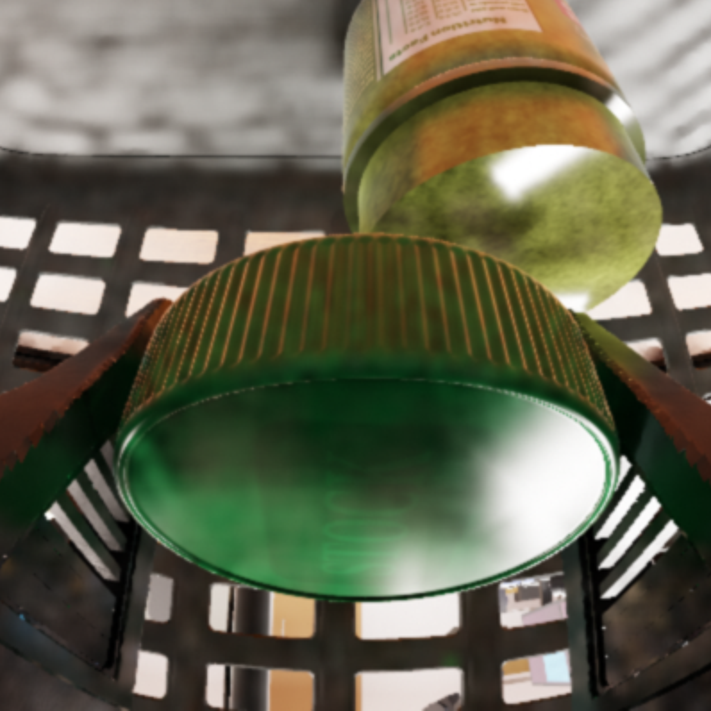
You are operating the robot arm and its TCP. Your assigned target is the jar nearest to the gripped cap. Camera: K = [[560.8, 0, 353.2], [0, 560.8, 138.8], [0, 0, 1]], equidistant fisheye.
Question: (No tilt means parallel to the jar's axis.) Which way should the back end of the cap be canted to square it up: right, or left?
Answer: It should be canted left.
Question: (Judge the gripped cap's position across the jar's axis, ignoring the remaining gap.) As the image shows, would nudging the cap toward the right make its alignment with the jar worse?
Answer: No
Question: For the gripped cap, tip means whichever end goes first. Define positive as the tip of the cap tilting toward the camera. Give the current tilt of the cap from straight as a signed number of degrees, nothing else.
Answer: -16.2
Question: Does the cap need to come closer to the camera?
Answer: No.
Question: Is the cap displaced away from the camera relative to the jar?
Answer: No
